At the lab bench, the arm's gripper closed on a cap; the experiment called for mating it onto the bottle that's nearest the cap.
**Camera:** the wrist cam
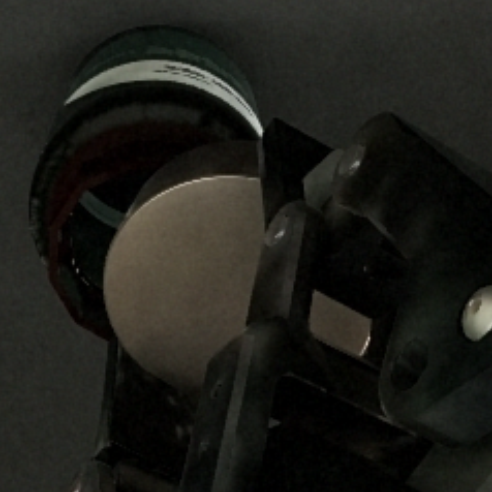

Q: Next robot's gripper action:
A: Swing the cap's back end 11° to the right and 3° toward the viewer, pivoting on its leading end. Move the cap 20.9 mm to the left and 4.8 mm away from the viewer. Then guide it straight on.
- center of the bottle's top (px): [153, 260]
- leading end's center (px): [248, 258]
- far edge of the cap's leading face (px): [253, 364]
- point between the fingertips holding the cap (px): [230, 249]
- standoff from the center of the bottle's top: 12.3 mm
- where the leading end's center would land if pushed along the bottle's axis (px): [244, 235]
